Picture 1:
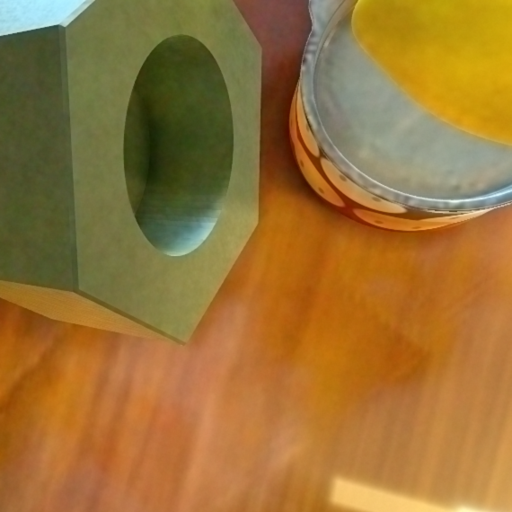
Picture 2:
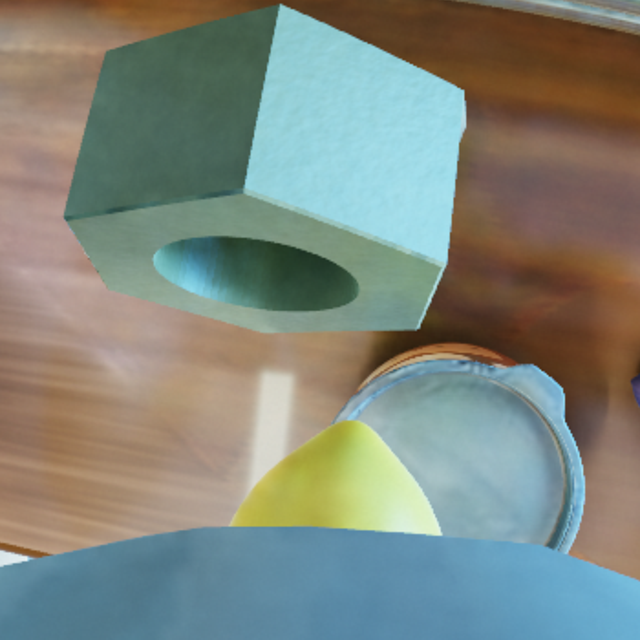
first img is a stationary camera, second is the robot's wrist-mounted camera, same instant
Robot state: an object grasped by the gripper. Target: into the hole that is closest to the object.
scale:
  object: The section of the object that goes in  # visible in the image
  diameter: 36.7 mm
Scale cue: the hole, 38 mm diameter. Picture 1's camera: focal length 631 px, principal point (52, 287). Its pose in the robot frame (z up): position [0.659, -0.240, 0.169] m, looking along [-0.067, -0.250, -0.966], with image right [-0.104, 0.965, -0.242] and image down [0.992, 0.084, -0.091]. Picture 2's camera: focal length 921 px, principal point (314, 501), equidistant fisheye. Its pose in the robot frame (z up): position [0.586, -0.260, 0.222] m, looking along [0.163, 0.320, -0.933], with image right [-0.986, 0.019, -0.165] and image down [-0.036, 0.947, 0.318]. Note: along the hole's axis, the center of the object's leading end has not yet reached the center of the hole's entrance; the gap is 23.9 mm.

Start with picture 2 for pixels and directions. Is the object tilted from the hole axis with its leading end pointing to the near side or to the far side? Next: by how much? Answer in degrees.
2 degrees to the near side
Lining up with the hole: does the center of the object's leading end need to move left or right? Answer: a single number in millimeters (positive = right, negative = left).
-21.1
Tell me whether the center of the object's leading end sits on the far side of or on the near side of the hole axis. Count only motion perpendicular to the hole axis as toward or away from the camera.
Near side
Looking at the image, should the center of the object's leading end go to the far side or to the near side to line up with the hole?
Far side
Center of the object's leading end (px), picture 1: (352, 21)
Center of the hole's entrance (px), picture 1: (185, 149)
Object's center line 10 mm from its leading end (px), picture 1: (425, 11)
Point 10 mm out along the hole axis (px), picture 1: (238, 147)
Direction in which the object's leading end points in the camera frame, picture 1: [-0.77, -0.13, 0.62]
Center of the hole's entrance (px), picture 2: (255, 277)
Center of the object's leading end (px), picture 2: (353, 420)
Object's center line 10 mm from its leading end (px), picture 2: (346, 476)
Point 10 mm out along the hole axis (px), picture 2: (247, 329)
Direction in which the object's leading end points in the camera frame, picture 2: [0.13, -0.99, 0.07]
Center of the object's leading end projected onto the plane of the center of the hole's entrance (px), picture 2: (370, 292)
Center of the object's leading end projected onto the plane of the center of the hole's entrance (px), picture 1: (212, 41)
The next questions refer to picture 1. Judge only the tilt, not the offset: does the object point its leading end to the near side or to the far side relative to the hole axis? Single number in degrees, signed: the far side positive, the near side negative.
-2
